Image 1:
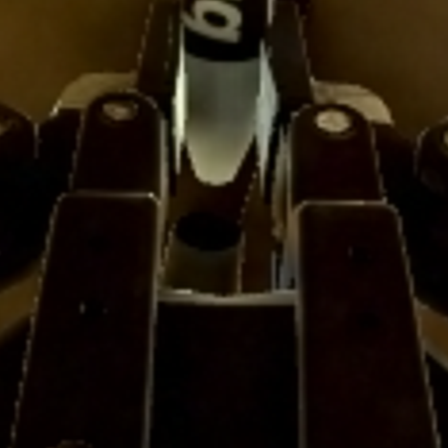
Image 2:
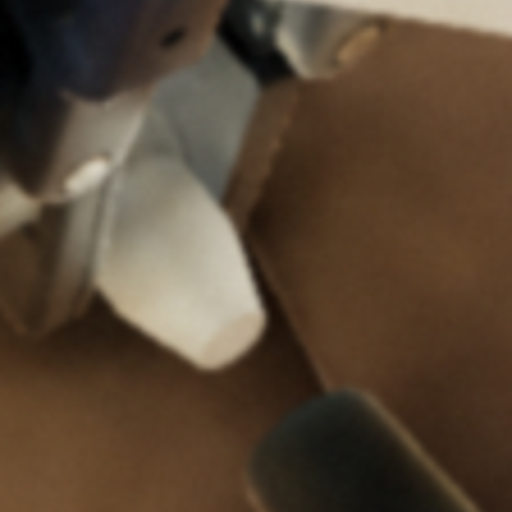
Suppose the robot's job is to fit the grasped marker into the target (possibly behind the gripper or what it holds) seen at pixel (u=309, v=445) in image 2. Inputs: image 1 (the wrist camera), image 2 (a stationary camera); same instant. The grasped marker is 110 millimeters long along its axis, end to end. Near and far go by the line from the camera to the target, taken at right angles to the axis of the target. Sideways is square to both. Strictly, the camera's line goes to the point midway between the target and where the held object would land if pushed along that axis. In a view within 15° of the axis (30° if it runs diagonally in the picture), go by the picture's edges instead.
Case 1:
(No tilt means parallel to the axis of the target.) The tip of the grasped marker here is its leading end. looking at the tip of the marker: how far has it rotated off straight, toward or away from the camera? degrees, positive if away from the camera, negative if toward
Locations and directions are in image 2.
+6°
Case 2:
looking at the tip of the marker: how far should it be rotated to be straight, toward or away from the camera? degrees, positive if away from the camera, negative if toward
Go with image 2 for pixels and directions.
-6°
